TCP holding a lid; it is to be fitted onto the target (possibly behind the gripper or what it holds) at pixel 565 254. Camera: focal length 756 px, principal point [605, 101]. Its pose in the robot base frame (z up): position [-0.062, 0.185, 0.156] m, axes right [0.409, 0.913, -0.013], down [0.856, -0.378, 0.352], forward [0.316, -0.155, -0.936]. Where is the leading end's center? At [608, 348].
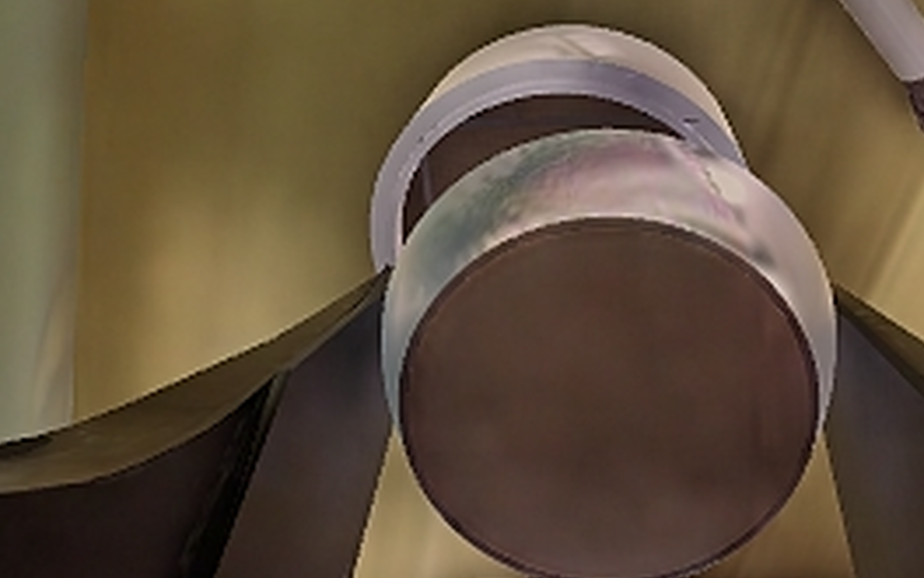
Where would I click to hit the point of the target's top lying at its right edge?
[746, 265]
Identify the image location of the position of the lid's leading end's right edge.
[834, 361]
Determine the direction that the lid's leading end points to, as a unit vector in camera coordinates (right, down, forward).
[0.00, -0.23, 0.97]
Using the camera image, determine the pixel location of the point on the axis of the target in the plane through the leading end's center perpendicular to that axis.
[557, 320]
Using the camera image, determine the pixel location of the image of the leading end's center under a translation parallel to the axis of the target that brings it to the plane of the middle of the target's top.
[609, 278]
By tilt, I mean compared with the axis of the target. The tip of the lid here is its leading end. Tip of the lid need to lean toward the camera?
Yes
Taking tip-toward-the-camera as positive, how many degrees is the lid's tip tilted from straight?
-7 degrees
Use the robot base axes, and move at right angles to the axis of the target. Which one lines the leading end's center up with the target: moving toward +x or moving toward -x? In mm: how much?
-x, 8.3 mm
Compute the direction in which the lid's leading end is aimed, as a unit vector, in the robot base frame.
[0.11, -0.06, -0.99]
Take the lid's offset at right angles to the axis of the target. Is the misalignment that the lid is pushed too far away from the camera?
Yes
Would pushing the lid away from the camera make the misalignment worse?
Yes
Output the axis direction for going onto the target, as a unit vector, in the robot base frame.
[0.00, 0.00, -1.00]
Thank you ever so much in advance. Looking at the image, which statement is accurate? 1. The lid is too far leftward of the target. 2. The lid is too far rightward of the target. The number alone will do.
2
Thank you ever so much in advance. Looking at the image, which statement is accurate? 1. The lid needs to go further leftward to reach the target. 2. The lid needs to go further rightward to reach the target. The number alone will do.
1
